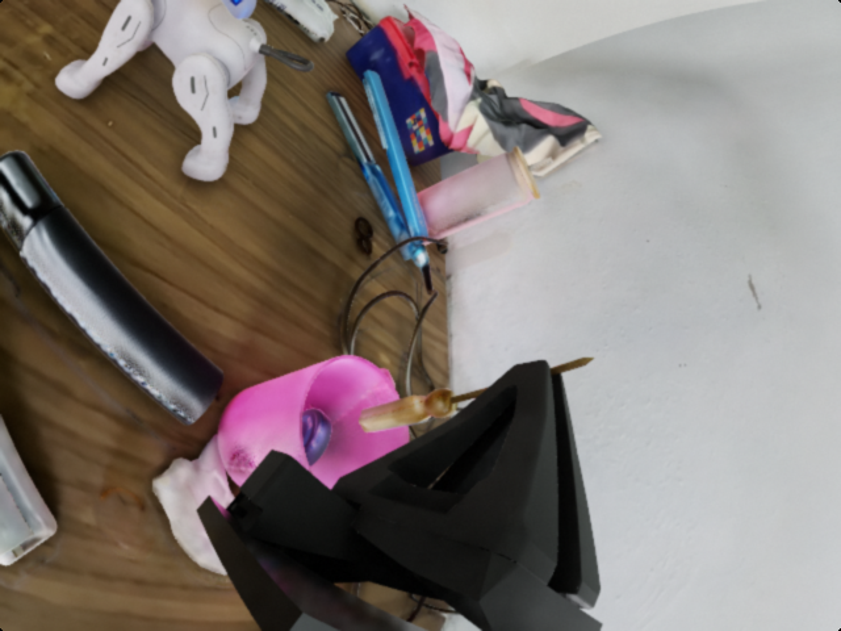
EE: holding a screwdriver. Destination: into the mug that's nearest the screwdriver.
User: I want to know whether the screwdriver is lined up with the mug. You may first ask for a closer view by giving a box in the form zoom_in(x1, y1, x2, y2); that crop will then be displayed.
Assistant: zoom_in(240, 320, 510, 590)
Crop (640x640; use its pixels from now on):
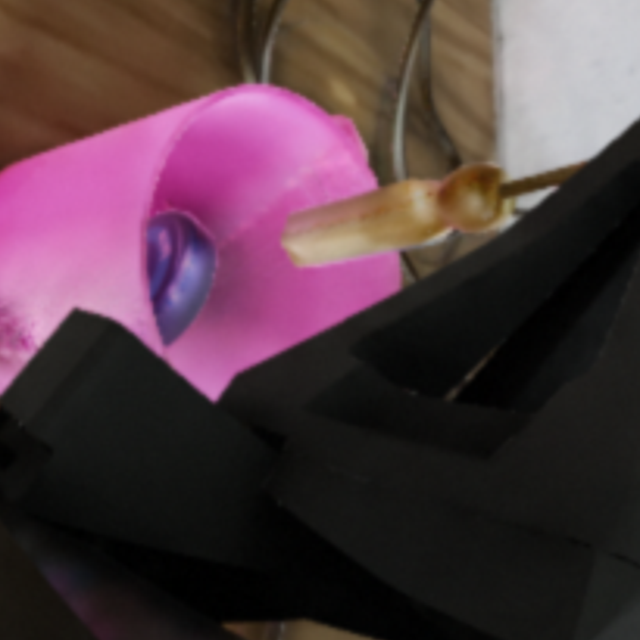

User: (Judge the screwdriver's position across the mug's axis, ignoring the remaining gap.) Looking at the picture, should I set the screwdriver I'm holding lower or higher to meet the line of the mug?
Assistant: lower

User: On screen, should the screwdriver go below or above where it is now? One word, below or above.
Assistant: below

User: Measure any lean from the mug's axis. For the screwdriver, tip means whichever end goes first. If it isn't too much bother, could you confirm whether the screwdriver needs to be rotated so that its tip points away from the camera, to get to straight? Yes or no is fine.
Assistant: No

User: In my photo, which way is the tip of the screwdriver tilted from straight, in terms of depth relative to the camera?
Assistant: Away from the camera

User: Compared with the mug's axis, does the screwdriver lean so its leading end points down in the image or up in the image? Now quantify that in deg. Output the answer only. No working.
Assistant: down, 3 degrees
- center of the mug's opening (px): (290,268)
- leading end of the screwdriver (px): (297,241)
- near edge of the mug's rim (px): (148,285)
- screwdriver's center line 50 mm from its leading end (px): (475,198)
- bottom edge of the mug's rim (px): (318,443)
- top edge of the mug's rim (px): (267,90)
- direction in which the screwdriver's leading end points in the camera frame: [-0.73, 0.34, 0.59]
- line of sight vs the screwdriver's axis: 40 degrees
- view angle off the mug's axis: 48 degrees
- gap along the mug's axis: 3.1 mm
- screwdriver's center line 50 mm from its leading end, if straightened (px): (501,208)
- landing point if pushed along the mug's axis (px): (286,242)
